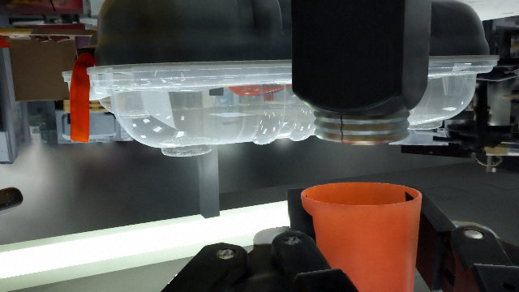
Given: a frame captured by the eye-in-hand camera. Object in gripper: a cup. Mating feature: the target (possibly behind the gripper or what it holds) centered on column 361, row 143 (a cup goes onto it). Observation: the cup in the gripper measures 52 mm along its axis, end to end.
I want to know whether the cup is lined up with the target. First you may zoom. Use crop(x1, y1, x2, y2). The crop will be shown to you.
crop(250, 52, 490, 292)
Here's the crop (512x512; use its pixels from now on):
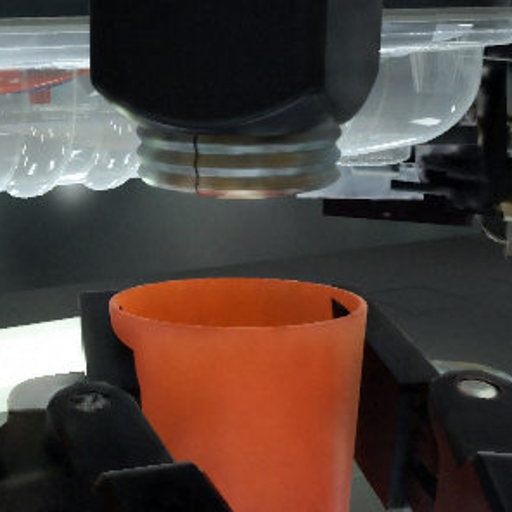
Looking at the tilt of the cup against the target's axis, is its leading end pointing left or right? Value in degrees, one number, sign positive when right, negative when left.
-2.6
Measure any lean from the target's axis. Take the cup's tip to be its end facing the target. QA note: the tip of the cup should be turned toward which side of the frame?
Right
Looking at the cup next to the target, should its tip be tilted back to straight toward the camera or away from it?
Its tip should be tilted back toward the camera.
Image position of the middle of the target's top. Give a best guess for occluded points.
[238, 194]
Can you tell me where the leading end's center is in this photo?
[234, 297]
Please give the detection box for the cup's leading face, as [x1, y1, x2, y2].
[109, 275, 366, 325]
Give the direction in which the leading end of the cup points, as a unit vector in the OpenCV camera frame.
[-0.05, -1.00, -0.08]
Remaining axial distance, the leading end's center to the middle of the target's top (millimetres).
17.1 mm
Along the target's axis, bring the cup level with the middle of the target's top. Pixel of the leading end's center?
[235, 192]
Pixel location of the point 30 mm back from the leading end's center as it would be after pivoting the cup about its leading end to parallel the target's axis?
[231, 471]
